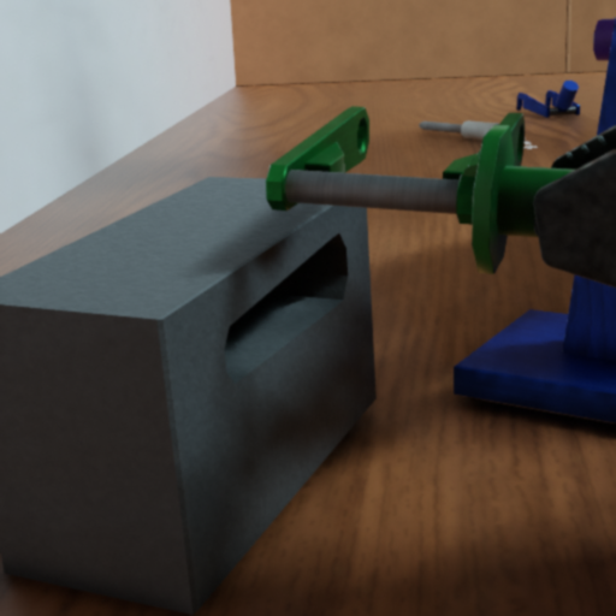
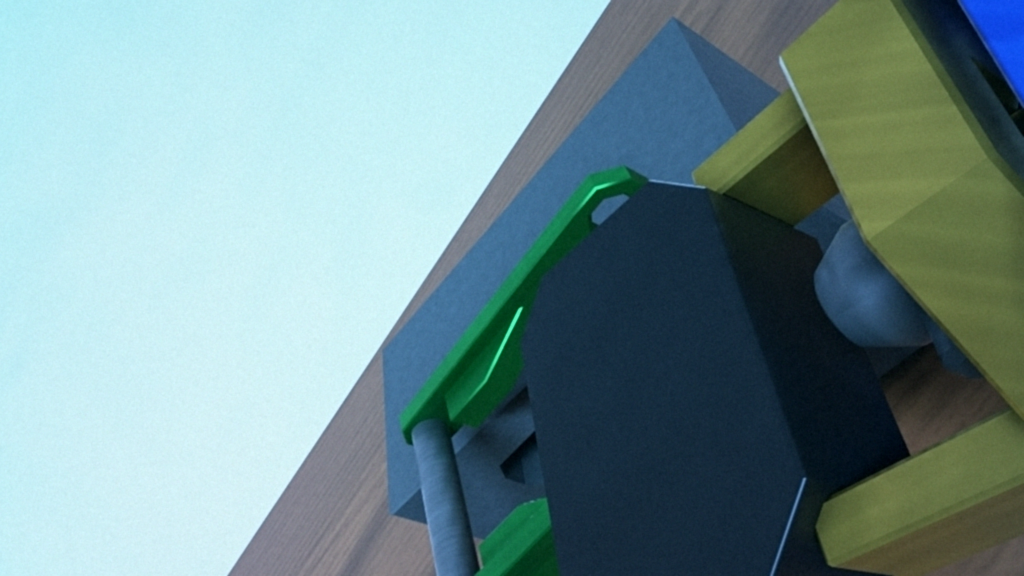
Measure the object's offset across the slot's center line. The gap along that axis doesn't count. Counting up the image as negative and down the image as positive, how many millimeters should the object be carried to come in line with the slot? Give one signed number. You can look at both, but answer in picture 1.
+36.3 mm
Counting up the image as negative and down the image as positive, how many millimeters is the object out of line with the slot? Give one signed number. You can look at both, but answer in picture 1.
-36.3 mm
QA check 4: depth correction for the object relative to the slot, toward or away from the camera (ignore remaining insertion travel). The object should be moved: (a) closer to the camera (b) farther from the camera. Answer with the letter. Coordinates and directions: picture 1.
b
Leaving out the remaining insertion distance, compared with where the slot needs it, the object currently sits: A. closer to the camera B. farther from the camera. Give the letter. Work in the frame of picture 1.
A
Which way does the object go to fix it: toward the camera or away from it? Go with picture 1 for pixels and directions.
Away from the camera, 1.1 mm.
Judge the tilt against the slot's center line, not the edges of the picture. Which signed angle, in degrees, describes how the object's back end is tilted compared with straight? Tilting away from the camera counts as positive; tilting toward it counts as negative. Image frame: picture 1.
+5°
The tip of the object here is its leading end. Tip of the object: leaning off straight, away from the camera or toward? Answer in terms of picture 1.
Toward
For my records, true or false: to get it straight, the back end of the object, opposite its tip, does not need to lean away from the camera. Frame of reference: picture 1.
True
